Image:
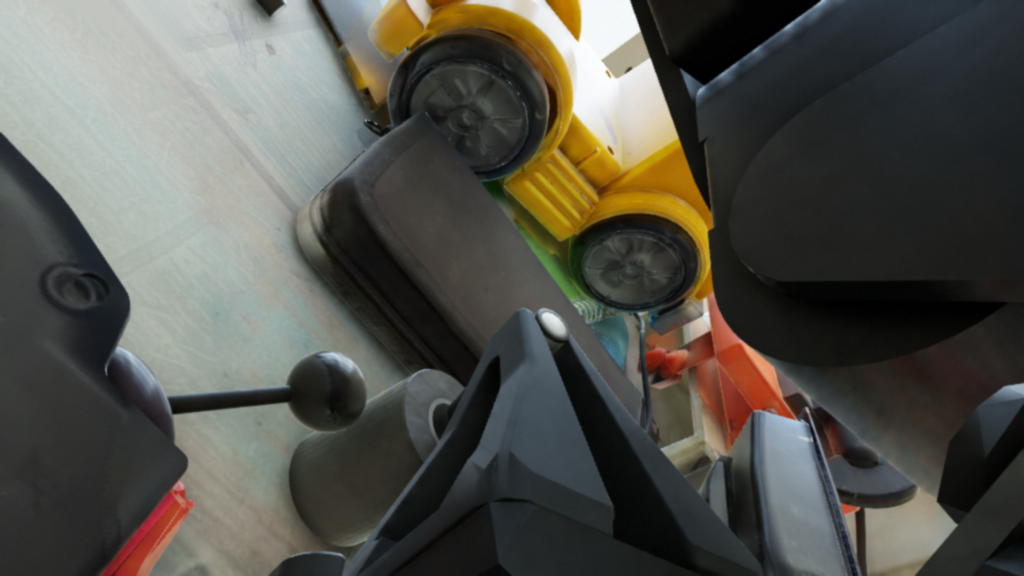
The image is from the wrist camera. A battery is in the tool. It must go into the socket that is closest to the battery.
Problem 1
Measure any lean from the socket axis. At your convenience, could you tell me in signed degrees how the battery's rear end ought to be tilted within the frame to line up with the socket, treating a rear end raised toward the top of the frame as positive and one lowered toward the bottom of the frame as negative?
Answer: -13.6°
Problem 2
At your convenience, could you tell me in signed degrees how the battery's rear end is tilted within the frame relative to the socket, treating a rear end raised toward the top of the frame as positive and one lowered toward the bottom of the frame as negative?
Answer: +13.6°
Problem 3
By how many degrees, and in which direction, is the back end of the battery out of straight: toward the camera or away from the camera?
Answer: 9.4°, toward the camera
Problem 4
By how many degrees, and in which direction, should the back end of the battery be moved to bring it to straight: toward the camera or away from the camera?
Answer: 9.4°, away from the camera
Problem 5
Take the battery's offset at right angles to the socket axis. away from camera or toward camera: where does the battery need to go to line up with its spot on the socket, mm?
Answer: toward camera, 4 mm
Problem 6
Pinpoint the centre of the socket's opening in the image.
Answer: (450, 427)
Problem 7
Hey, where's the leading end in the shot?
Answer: (459, 420)
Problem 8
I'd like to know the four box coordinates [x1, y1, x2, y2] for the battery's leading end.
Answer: [444, 405, 474, 436]
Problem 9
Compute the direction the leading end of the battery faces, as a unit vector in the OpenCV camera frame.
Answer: [-0.57, 0.64, 0.51]
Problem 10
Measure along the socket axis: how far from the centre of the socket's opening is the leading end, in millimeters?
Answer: 1 mm
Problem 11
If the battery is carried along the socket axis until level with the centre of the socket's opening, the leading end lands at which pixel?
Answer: (456, 422)
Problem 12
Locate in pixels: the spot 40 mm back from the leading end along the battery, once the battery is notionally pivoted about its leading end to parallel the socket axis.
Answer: (576, 360)
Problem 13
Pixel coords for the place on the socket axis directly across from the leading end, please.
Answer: (453, 426)
